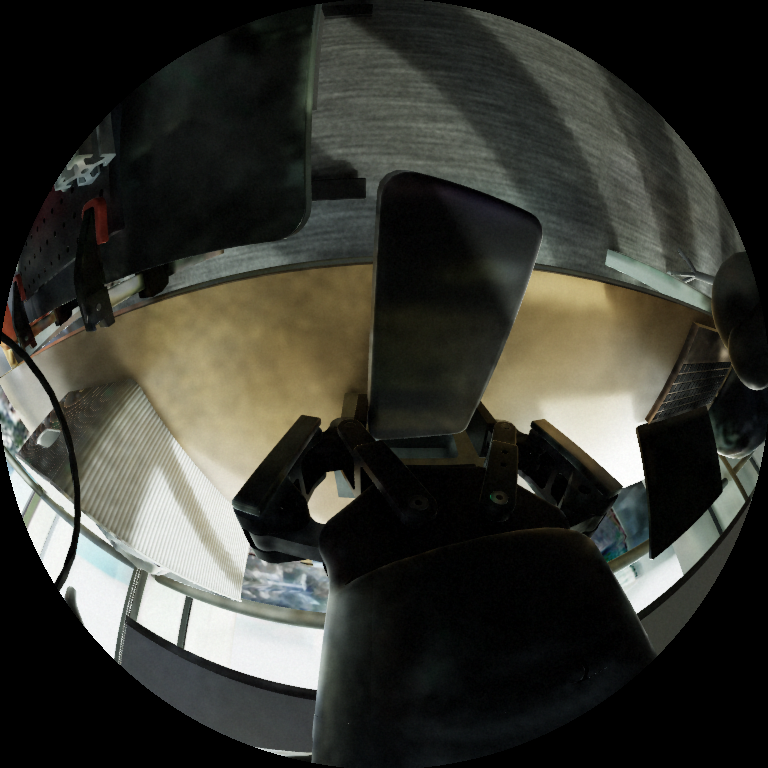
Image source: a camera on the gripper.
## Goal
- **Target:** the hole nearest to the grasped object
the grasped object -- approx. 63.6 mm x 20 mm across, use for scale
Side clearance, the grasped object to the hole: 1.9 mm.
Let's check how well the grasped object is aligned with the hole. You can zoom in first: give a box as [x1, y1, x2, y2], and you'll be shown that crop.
[230, 100, 660, 530]
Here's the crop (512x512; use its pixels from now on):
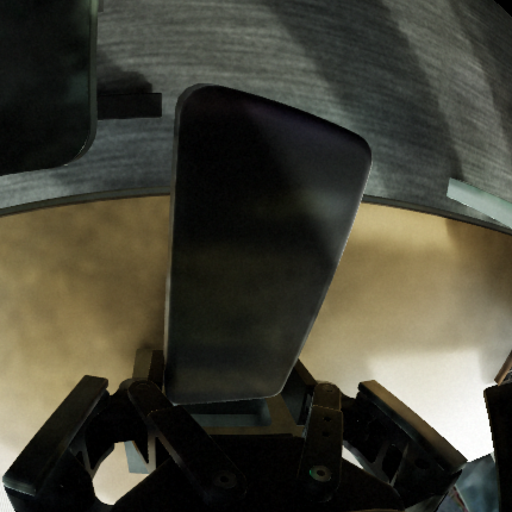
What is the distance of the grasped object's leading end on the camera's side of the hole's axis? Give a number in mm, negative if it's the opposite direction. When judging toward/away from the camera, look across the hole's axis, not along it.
+0.4
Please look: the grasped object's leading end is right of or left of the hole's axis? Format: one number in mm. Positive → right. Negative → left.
+0.9
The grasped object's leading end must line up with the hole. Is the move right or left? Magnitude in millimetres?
left, 0.9 mm
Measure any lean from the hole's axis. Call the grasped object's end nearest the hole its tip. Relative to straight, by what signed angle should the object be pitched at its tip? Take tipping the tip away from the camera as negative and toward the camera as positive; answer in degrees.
+11°
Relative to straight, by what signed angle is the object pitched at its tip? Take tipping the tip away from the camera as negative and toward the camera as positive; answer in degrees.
-11°
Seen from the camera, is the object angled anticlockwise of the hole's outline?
Yes
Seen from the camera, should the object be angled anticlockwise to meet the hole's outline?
No
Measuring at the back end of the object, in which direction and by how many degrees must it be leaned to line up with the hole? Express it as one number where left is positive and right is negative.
+2°
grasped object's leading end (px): (221, 387)
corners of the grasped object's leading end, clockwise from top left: (170, 376), (264, 371), (272, 398), (173, 406)
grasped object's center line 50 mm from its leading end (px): (237, 324)
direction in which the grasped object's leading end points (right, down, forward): [-0.04, 0.67, 0.75]
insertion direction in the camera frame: [-0.05, 0.79, 0.61]
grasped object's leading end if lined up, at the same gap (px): (219, 387)
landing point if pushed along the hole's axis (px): (216, 411)
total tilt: 11 deg
